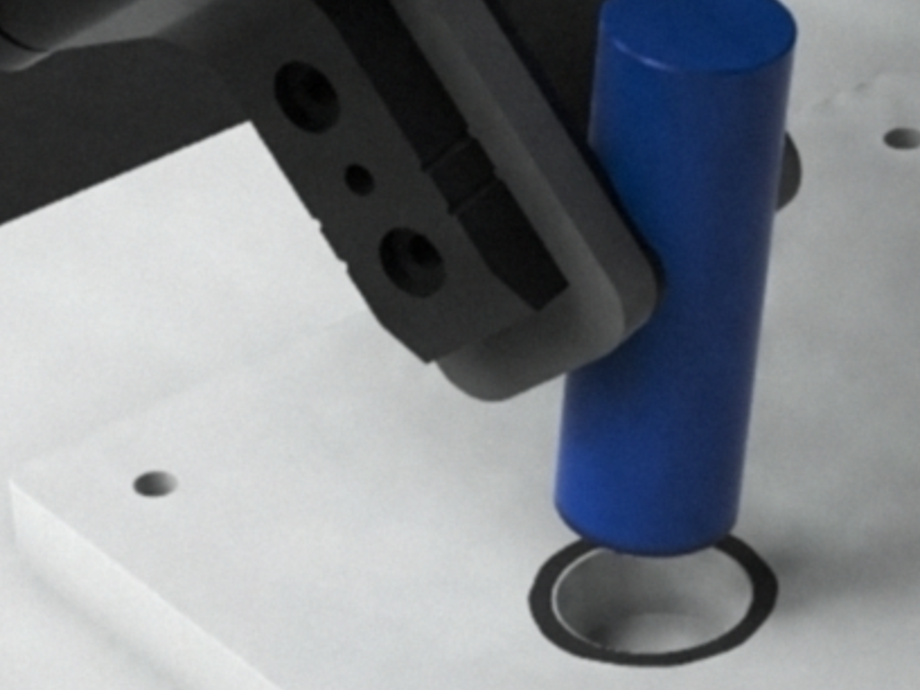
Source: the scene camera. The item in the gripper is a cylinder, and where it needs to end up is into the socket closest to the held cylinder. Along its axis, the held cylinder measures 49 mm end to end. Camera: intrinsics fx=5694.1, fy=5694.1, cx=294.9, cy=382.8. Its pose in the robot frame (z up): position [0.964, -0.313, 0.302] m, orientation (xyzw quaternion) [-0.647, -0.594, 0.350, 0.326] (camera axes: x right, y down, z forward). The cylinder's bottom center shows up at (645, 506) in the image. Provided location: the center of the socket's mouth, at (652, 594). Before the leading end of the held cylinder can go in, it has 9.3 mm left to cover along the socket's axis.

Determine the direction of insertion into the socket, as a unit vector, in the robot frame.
[0.00, 0.00, -1.00]
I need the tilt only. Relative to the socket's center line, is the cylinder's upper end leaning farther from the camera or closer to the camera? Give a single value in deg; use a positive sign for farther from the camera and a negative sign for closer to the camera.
-2
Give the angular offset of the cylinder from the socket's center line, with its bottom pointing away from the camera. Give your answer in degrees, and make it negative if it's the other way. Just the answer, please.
2
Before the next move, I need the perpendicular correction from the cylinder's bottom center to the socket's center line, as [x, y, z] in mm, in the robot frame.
[0.0, 0.3, 0.0]
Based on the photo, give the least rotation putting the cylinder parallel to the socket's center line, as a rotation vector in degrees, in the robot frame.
[7, -2, 0]
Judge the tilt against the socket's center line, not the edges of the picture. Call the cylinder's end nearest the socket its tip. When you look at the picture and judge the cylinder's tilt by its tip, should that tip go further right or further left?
The tip should go further right.
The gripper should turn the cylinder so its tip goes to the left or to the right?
So the tip goes to the right.
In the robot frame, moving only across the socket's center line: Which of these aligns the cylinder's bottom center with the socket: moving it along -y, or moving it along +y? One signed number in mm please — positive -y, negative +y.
0
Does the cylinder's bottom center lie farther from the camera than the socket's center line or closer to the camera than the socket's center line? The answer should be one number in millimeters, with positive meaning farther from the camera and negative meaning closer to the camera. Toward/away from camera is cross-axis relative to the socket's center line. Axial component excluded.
0
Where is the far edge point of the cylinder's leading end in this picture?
(643, 452)
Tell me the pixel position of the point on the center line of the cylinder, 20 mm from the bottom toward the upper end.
(666, 315)
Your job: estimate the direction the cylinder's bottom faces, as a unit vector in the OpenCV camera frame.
[-0.05, 0.82, 0.57]
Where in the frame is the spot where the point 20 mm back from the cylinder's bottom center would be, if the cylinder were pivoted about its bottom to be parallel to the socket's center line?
(637, 310)
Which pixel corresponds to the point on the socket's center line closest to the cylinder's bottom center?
(648, 506)
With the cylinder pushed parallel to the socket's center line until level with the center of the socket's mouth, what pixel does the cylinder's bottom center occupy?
(649, 594)
